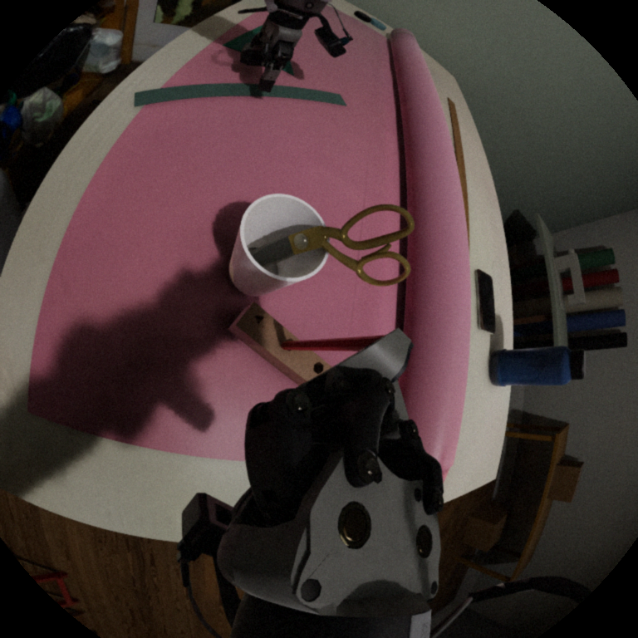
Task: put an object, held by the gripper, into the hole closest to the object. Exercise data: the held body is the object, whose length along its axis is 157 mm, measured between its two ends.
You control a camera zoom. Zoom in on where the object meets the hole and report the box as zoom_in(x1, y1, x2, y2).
zoom_in(230, 290, 330, 390)
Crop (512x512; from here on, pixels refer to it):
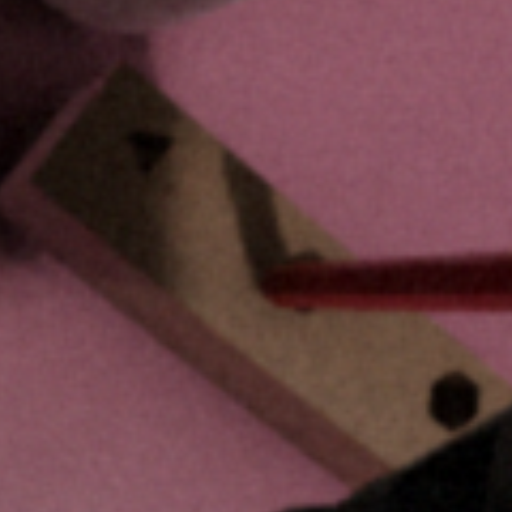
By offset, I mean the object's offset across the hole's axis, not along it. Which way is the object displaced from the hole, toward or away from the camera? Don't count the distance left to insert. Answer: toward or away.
toward
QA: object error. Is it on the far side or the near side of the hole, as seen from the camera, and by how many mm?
Near side, 6.8 mm
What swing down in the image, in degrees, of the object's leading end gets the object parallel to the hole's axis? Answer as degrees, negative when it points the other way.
1.5
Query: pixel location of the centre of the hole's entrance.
(306, 281)
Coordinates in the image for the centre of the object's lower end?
(281, 285)
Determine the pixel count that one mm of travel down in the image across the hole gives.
5.0
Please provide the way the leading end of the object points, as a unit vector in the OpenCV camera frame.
[-0.48, 0.10, 0.87]
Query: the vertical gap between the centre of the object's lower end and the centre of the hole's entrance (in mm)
3.3
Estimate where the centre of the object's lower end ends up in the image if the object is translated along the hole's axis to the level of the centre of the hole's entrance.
(275, 286)
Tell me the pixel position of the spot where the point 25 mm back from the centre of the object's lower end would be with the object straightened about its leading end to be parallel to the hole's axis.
(330, 281)
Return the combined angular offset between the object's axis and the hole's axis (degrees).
1.5
